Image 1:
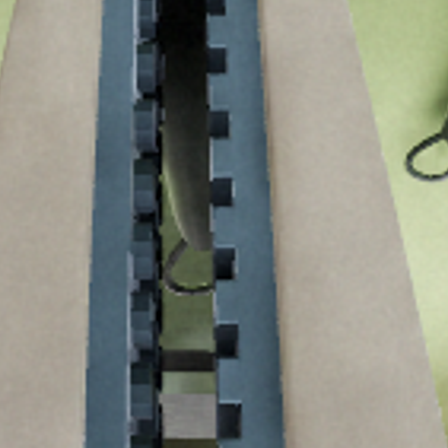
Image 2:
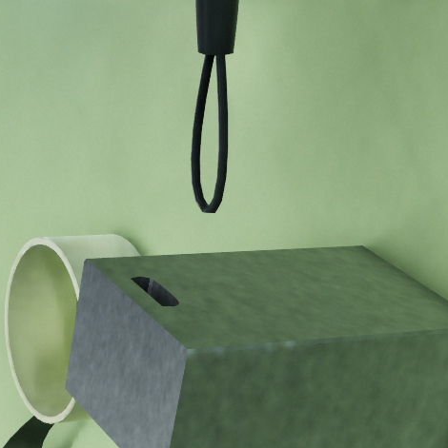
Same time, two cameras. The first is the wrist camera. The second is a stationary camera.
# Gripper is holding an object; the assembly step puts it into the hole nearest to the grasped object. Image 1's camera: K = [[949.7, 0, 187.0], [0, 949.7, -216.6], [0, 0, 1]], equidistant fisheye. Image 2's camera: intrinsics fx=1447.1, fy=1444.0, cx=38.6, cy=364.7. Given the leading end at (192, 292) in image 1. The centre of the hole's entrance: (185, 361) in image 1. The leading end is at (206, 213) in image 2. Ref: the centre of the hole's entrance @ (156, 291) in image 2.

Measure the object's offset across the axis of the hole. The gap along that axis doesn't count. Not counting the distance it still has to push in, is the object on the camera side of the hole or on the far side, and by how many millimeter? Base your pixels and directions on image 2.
On the far side, 3 mm.

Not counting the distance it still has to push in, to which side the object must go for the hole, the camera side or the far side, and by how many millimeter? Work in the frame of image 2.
To the camera side, 3 mm.

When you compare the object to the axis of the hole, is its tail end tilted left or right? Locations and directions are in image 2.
Left

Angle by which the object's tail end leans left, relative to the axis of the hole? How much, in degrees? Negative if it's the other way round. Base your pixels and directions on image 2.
+6
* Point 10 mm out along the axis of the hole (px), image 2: (167, 230)
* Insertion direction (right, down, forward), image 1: [-0.04, 0.83, 0.56]
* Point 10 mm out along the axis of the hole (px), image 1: (188, 336)

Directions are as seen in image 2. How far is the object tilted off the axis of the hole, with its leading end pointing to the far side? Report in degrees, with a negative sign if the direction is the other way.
+3

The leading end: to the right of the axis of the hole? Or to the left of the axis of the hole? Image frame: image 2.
Right
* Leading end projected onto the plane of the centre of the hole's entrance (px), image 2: (191, 290)
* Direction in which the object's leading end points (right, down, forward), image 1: [-0.02, 0.76, 0.64]
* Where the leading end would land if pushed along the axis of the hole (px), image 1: (188, 326)
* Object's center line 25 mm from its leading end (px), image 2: (219, 51)

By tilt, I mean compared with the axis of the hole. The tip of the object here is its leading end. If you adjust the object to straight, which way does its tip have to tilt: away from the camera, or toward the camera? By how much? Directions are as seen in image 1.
Toward the camera, 6 degrees
